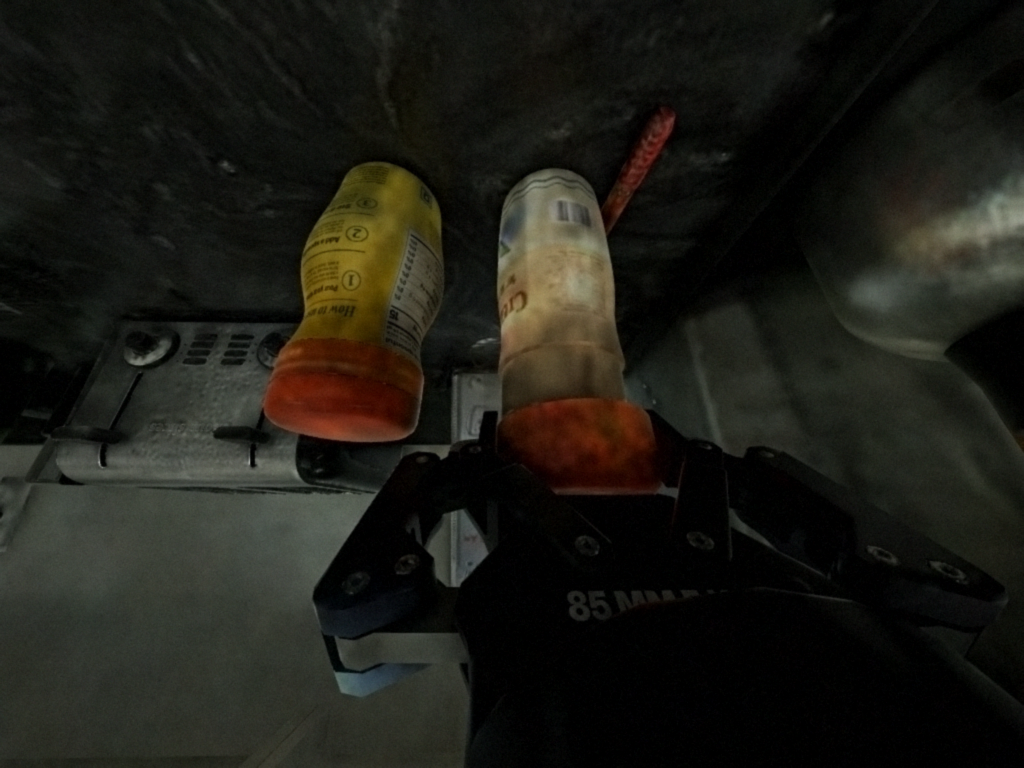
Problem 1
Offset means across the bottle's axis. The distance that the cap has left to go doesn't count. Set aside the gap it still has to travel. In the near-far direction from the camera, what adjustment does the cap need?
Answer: Move it farther from the camera.

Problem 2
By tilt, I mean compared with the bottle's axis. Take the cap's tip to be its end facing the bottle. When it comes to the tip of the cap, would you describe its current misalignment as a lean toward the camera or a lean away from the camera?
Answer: Away

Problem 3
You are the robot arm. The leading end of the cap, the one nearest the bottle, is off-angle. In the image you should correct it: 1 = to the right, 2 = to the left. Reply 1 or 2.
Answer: 1

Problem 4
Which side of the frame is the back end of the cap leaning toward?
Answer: Right

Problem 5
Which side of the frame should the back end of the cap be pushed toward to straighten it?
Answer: Left

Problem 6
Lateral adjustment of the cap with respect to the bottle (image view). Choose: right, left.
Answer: Left

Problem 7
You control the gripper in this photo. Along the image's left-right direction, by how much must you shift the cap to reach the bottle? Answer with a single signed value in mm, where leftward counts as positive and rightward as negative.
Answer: +3.2 mm

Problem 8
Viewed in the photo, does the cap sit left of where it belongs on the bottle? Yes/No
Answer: No
